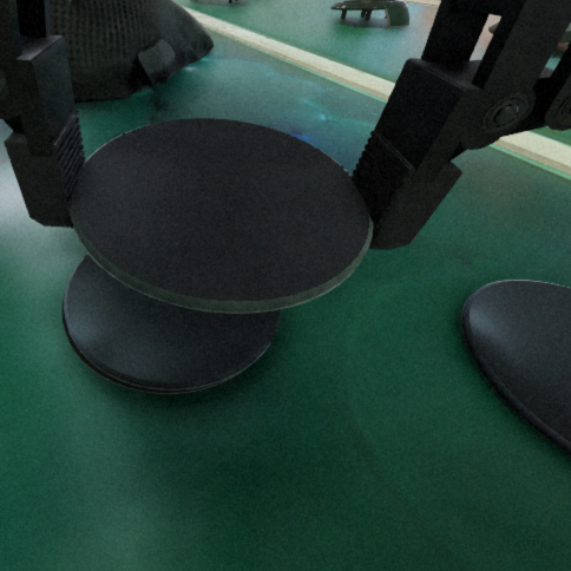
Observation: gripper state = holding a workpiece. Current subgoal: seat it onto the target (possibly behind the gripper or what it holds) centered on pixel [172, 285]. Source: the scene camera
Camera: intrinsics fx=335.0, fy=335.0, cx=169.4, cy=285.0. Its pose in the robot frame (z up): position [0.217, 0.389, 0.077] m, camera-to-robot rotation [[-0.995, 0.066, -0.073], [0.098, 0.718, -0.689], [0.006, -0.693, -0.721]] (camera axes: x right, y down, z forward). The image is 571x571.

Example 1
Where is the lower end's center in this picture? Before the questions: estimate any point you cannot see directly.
(217, 195)
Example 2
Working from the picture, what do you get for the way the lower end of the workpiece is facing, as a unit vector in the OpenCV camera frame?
[-0.02, 0.62, 0.78]
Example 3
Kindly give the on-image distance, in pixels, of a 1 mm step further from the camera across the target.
2.4
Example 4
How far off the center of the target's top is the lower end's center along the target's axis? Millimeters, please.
32.0 mm
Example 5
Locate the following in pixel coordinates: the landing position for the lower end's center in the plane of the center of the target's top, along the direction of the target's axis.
(205, 293)
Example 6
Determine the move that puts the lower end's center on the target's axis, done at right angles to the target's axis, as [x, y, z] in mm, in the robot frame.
[9.1, -3.7, 0.0]
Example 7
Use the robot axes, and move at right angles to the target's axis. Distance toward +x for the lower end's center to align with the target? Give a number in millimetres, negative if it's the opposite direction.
9.1
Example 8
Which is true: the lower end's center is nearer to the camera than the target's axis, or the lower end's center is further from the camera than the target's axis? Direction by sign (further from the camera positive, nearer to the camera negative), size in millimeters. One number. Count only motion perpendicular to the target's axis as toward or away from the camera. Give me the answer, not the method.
-2.0
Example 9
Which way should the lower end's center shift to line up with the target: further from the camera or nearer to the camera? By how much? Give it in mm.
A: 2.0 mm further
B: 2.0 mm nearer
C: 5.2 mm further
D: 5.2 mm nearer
A
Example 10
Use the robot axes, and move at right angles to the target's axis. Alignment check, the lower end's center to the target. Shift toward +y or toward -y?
-y
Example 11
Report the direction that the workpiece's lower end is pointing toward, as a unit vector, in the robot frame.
[0.01, -0.09, -1.00]
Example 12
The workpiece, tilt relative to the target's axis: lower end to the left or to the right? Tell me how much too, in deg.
1.5° left
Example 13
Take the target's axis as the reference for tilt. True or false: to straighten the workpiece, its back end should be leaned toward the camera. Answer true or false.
false
